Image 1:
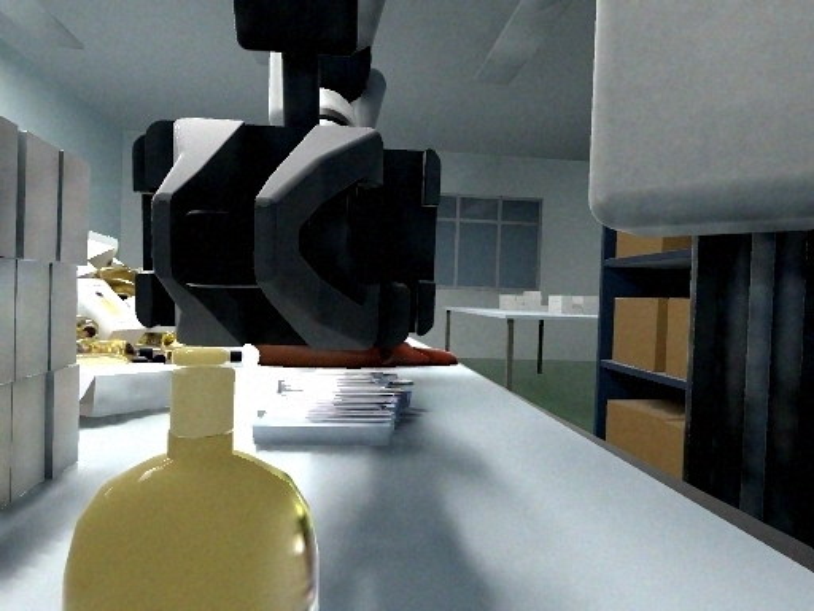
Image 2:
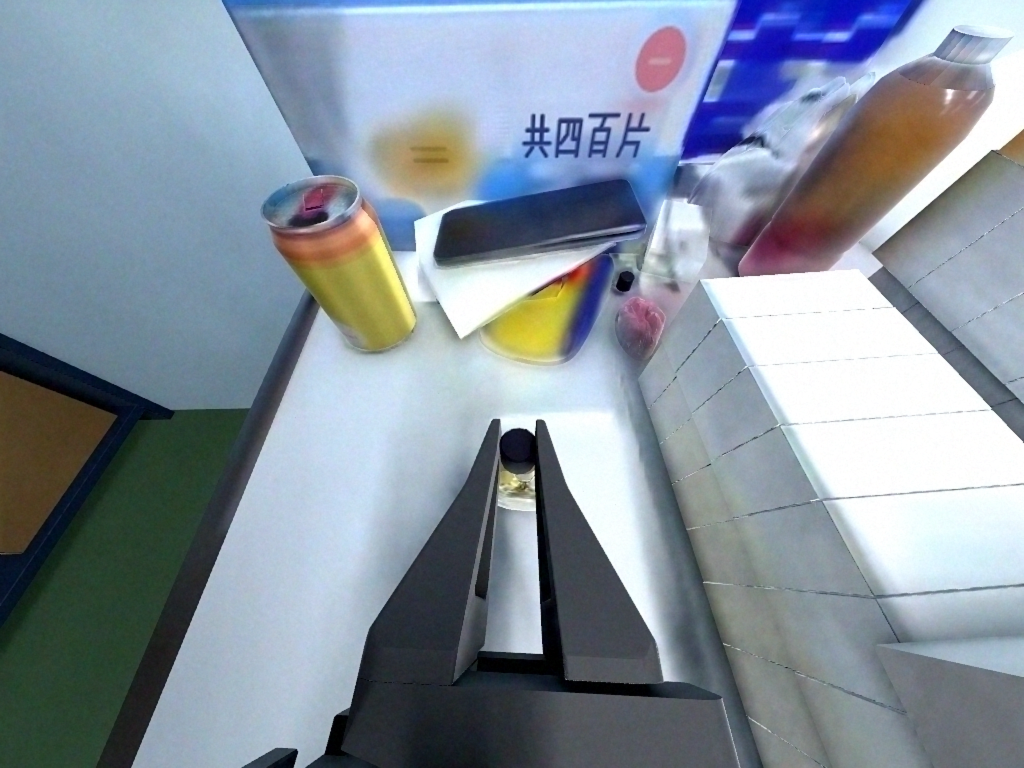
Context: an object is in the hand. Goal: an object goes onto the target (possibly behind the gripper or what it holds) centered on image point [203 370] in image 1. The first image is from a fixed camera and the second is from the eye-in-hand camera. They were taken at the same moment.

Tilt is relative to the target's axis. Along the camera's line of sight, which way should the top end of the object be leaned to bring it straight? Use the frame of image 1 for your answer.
Away from the camera
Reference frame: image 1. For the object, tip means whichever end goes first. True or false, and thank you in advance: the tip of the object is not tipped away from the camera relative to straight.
False
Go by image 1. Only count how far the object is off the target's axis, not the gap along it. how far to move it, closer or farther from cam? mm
closer, 2.0 mm
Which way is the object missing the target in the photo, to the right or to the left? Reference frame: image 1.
It's missing it to the right.
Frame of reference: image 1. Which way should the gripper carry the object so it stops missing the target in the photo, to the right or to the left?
It should carry it to the left.
